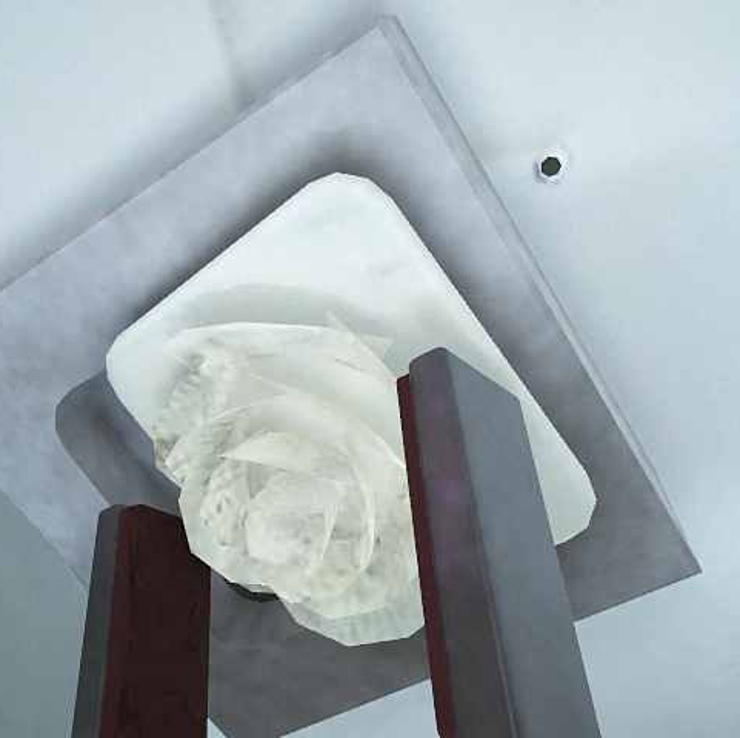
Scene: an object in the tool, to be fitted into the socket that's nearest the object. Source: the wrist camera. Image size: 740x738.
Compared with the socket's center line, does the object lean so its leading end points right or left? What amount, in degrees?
Right, 9.6 degrees
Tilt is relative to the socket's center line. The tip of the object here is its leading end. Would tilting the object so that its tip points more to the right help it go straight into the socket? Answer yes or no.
no
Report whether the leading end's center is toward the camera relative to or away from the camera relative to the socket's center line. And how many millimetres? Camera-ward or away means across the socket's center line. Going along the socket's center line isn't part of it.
Toward, 22.1 mm
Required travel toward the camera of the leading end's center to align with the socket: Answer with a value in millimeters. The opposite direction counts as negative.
-22.1
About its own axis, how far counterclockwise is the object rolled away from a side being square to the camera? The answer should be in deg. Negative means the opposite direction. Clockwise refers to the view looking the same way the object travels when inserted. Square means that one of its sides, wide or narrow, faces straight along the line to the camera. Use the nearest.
-24.7
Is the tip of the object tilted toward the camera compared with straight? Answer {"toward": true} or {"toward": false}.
{"toward": true}
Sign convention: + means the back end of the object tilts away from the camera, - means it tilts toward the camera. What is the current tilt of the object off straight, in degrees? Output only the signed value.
+9.4
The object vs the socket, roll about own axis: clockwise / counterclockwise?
Counterclockwise
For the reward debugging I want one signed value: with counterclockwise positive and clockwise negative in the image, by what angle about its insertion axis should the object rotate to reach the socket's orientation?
-4.4°
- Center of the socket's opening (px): (267, 477)
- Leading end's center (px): (332, 428)
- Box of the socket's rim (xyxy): [22, 235, 512, 660]
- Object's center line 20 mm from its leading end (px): (282, 507)
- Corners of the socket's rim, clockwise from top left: (22, 415), (310, 235), (512, 538), (234, 660)
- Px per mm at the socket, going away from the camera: 4.5
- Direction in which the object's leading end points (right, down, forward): [0.31, -0.48, 0.82]
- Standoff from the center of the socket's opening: 13.7 mm
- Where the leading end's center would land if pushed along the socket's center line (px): (342, 390)
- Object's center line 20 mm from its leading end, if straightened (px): (312, 499)
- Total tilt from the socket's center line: 13.4 degrees
